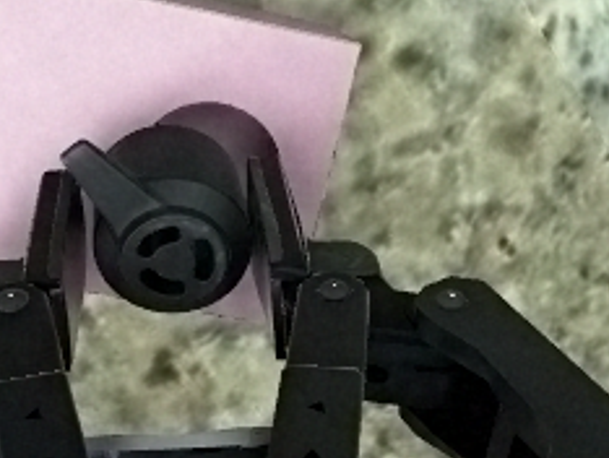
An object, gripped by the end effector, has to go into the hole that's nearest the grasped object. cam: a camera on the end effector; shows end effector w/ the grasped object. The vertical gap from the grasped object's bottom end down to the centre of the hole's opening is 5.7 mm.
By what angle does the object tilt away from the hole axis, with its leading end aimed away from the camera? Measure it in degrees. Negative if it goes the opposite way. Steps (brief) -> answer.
If it were straight, the object would be seen about 17° from end-on
It's seen about 25° from end-on
Its back end leans 25 - 17 = 8° farther from the camera, so its leading end points closer to the camera
=> -8
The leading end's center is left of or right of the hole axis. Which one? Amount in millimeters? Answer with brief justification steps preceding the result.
Leading end at (166, 190), hole at (208, 172)
Gap along the axis ≈ 5.7 mm
Pushed straight in, it lands at (165, 182)
Its miss has a component of 44.5 px left
Scale that way ≈ 4.58 px/mm
Offset = 44.5 / 4.58 = 9.7 mm
=> left, 9.7 mm
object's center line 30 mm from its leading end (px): (176, 257)
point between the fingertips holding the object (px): (165, 206)
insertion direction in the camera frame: [-0.08, -0.10, 0.99]
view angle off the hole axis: 16 deg
